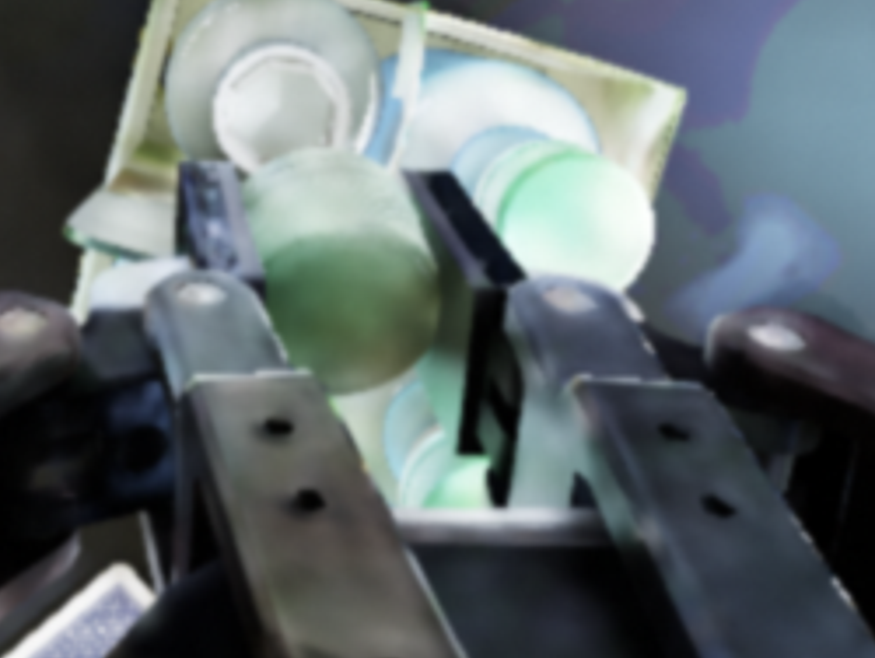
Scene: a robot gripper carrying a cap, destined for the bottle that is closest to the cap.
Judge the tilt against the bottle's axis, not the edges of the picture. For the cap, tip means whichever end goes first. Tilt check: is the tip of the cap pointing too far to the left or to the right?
left
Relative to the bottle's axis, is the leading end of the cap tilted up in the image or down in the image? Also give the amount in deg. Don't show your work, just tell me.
22° up
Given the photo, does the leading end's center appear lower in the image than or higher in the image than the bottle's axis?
Lower
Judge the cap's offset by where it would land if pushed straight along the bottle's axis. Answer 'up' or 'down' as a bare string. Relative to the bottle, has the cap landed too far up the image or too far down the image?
down
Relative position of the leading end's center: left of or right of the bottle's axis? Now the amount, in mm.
2.6 mm right
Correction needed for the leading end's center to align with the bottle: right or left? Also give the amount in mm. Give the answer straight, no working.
2.6 mm left
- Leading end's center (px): (316, 228)
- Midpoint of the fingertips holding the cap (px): (308, 233)
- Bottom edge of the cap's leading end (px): (309, 305)
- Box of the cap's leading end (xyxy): [224, 147, 409, 305]
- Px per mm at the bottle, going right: 6.0
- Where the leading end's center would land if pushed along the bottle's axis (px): (300, 184)
